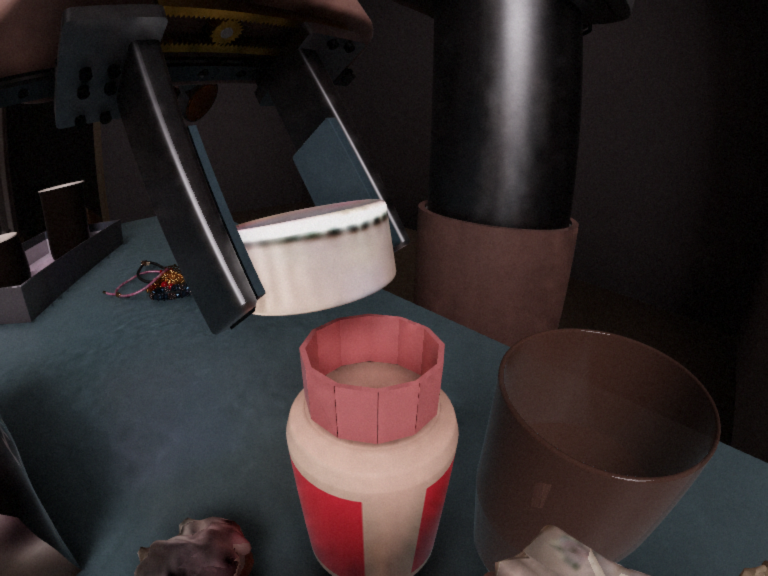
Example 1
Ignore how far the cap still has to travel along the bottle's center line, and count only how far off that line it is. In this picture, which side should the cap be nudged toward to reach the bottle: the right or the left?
It should be nudged toward the right.
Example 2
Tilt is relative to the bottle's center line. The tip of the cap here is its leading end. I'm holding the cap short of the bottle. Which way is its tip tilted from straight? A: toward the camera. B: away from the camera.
A
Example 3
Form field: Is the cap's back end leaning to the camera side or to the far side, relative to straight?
The back end leans 7° to the far side.
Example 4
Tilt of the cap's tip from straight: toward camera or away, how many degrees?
Toward, 7°
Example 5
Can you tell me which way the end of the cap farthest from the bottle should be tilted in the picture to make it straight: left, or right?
Right
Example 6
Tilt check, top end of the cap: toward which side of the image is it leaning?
Left
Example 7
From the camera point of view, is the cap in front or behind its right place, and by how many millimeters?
Behind, 11 mm
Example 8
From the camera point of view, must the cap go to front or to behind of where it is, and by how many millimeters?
To front, 11 mm
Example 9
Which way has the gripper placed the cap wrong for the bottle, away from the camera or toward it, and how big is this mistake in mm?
Away from the camera, 11 mm.
